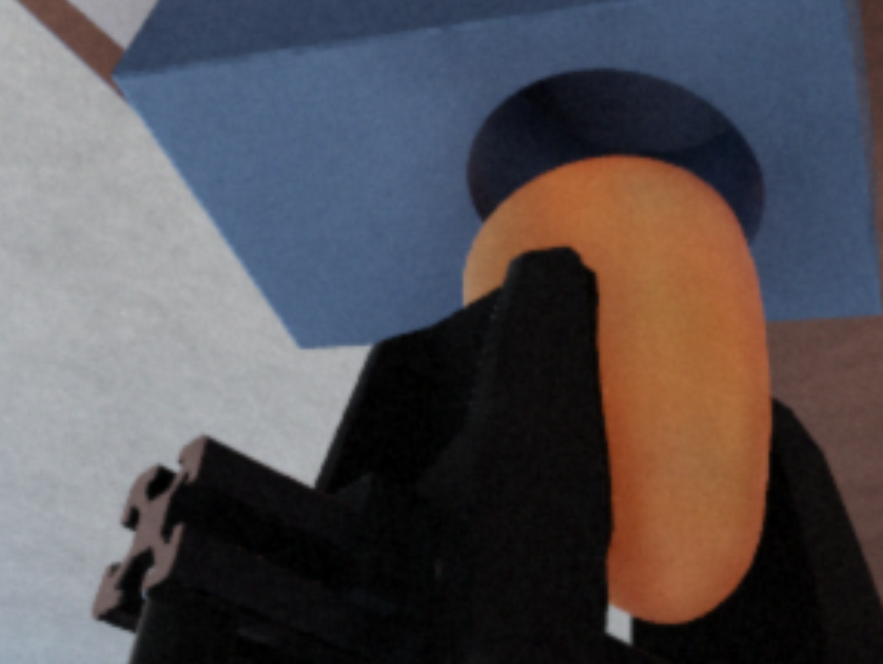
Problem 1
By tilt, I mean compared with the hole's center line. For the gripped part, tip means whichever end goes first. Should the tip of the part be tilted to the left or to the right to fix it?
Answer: The tip should be tilted to the right.
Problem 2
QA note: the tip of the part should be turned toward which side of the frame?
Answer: Right
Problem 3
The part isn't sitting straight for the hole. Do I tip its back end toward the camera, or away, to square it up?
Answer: Away
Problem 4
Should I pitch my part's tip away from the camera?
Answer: No.
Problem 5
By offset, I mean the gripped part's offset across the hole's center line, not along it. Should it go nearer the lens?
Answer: Yes
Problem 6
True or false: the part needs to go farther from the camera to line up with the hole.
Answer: False
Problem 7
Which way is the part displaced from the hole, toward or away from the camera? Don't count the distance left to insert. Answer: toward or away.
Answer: away
